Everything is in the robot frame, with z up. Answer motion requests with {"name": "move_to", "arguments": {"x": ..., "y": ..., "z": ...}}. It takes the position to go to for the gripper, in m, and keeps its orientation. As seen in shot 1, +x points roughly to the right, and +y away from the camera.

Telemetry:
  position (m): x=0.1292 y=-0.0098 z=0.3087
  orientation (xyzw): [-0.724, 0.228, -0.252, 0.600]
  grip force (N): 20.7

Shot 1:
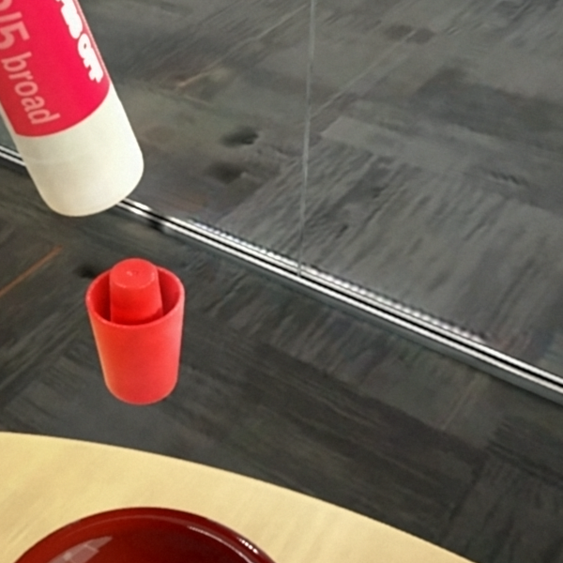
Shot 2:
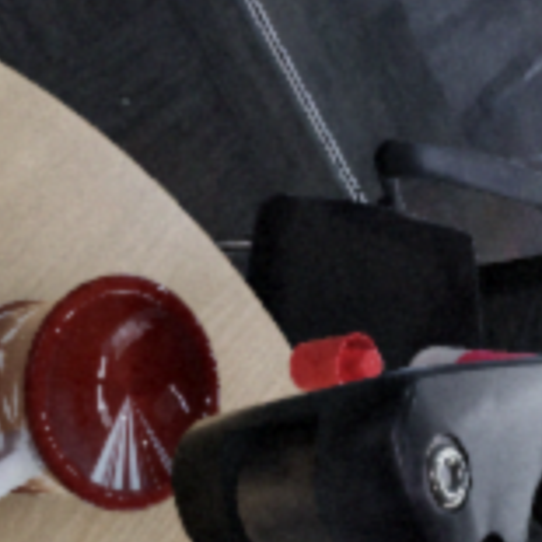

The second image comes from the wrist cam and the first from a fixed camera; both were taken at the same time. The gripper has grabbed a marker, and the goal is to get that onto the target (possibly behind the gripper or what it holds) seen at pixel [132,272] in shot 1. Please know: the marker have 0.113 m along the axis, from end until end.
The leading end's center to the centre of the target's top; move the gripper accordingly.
{"name": "move_to", "arguments": {"x": 0.1338, "y": -0.0031, "z": 0.2832}}
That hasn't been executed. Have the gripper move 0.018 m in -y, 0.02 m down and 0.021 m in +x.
{"name": "move_to", "arguments": {"x": 0.1502, "y": -0.0278, "z": 0.2887}}
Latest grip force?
20.7 N
